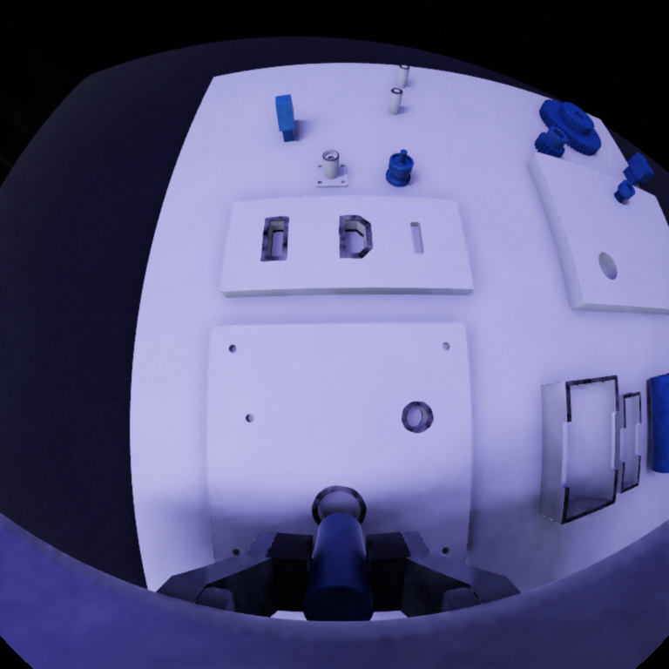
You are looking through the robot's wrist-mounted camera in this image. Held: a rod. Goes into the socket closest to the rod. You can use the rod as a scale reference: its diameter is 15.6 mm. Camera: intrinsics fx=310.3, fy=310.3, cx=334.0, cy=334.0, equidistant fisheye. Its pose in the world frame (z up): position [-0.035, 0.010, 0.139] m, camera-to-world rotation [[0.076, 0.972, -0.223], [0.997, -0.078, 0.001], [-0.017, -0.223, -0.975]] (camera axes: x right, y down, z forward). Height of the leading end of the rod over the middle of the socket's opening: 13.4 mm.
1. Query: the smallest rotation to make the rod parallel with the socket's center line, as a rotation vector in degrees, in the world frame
[0, -1, 0]

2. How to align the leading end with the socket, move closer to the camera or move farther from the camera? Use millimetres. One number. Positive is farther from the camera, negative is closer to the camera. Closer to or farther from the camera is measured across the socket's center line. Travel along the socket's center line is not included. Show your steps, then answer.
Leading end at (339, 531), socket at (339, 510)
Gap along the axis ≈ 13.4 mm
Pushed straight in, it lands at (339, 518)
Its miss has a component of 7.6 px farther from the camera
Scale that way ≈ 2.21 px/mm
Offset = 7.6 / 2.21 = 3.4 mm
Final answer: -3.4

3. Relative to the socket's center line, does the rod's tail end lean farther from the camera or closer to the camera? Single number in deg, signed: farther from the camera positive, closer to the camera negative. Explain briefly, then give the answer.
Leading end at (339, 531)
30 mm back along its center line: (339, 572)
If it were straight, that would be at (339, 571)
The difference has a component of 1.3 px farther from the camera
At about 2.86 px/mm, that's 1.3 / 2.86 = 0.5 mm
Its tail end leans asin(0.5 / 30) = 1° that way, so its leading end points closer to the camera
Final answer: 1
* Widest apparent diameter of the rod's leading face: 43 px
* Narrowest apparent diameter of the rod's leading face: 37 px
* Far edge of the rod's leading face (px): (339, 549)
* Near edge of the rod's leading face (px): (340, 512)
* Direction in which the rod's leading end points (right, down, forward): [0.02, 0.21, 0.98]
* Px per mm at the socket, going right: 2.5
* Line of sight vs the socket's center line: 20 deg
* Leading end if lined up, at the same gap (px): (339, 522)
